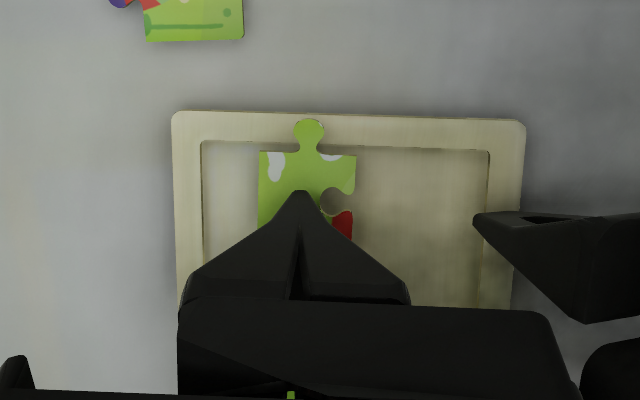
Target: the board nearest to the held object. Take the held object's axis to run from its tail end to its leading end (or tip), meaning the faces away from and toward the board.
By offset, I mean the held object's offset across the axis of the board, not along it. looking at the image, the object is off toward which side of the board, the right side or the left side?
the left side

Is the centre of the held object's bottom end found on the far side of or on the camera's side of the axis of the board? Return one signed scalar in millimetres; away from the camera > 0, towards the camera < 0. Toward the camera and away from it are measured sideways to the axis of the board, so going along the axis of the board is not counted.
-25.8

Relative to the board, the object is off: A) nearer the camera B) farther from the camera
A

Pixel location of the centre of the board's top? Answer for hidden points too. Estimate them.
(341, 278)

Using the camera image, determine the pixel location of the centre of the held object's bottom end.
(306, 198)

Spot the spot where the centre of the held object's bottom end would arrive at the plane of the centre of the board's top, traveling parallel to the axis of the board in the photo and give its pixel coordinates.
(306, 196)
